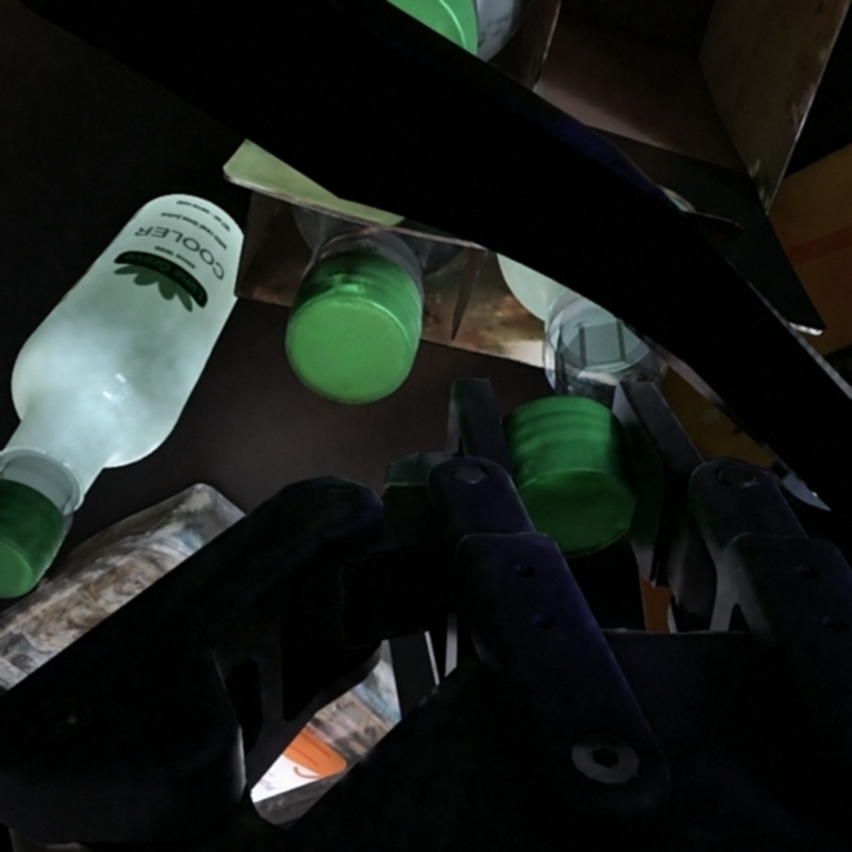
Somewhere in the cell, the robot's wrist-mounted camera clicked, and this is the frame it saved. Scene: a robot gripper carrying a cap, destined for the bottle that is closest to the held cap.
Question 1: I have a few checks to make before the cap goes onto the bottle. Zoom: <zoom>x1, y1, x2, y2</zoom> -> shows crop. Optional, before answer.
<zoom>380, 230, 750, 600</zoom>
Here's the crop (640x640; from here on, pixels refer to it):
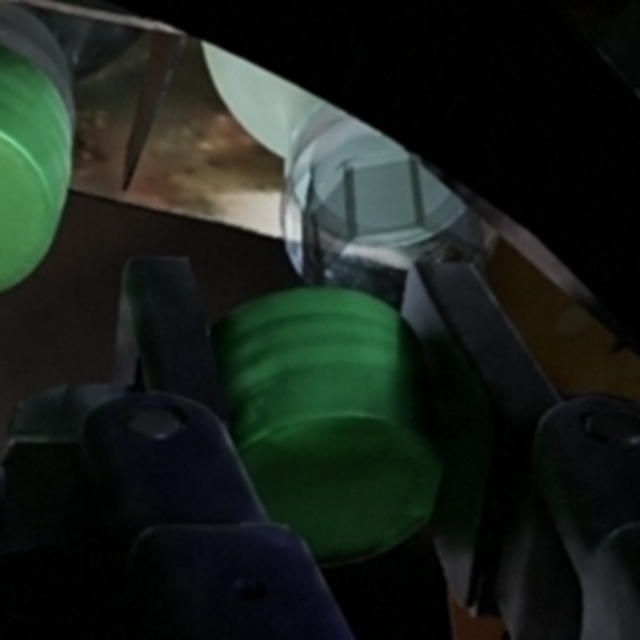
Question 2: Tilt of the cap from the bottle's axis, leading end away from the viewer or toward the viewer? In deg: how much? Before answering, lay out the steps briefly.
If it were straight, the cap would be seen about 38° from end-on
It's seen about 48° from end-on
Its rear end leans 48 - 38 = 10° away from the viewer, so its leading end points toward the viewer
So: 10° toward
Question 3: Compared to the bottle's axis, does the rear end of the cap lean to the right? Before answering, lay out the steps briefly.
Leading end at (301, 368)
10 mm back along its center line: (314, 440)
If it were straight, that would be at (302, 429)
The difference has a component of 10.2 px to the right
At about 9.94 px/mm, that's 10.2 / 9.94 = 1.0 mm
Its rear end leans asin(1.0 / 10) = 6° that way, so its leading end points to the left
So: Yes
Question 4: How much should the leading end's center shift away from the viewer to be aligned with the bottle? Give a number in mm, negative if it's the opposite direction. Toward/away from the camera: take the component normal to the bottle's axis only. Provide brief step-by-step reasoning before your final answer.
Leading end at (301, 368), bottle at (398, 296)
Gap along the axis ≈ 10.2 mm
Pushed straight on, it lands at (300, 311)
Its miss has a component of 9.0 px away from the viewer
Scale that way ≈ 7.3 px/mm
Offset = 9.0 / 7.3 = 1.2 mm
So: -1.2
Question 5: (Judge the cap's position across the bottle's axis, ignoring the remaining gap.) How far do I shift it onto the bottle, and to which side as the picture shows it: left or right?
10.8 mm to the right
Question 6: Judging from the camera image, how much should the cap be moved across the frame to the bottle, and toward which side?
10.8 mm toward the right
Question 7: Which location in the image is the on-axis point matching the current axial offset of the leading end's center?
(405, 353)
